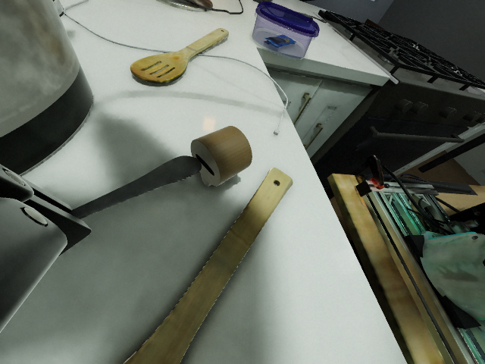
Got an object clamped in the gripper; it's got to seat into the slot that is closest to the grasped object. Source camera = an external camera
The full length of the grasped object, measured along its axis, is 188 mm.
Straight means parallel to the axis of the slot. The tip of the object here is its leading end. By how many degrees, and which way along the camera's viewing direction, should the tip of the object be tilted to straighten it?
19° toward the camera

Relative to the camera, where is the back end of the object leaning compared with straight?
Toward the camera

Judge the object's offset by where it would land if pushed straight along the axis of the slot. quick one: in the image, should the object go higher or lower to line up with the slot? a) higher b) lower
b
